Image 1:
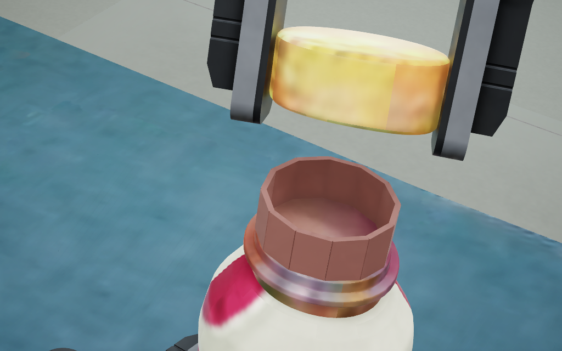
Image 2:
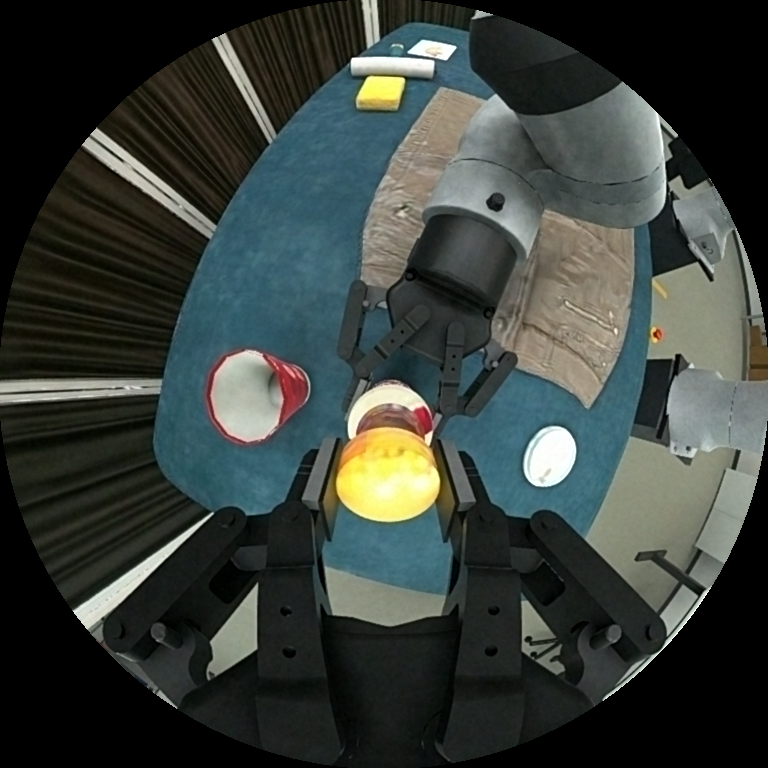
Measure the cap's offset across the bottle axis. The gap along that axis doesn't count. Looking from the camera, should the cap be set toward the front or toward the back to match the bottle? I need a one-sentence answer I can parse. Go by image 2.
It should be set toward the front.
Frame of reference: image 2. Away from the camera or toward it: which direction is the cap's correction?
Toward the camera.
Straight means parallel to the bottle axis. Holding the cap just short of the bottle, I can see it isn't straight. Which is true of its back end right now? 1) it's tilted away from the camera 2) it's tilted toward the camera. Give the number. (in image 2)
1
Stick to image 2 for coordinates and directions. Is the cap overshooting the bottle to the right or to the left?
left
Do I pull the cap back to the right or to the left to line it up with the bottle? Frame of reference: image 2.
right
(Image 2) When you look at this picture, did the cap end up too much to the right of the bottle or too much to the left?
left
